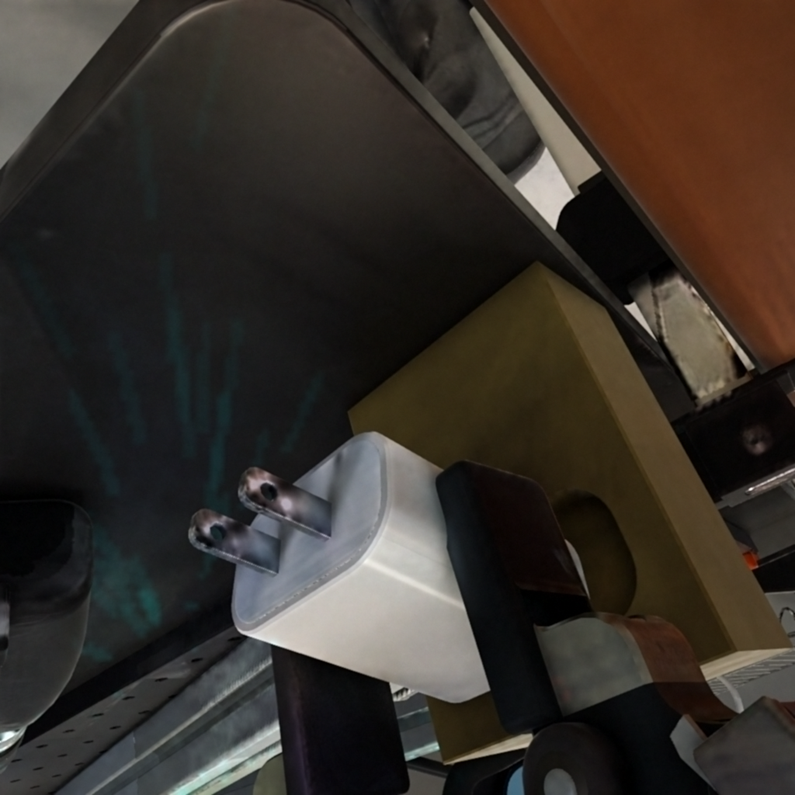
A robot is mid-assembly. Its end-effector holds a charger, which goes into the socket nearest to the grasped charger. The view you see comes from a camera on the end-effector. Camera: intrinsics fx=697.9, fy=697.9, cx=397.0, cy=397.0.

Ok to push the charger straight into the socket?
No. Tilt the charger's back end 15° toward the bottom of the picture and 8° to the near side, pivoting on its leading end. Shift the charger 7.7 mm toward the top of the picture. Then guide it straight in.
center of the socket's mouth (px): (533, 580)
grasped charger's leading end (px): (502, 619)
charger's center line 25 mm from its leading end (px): (406, 577)
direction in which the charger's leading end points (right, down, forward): [0.73, 0.45, 0.51]
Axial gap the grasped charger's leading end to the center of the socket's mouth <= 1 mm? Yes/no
no
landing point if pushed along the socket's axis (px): (536, 620)
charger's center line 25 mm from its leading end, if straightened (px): (416, 618)
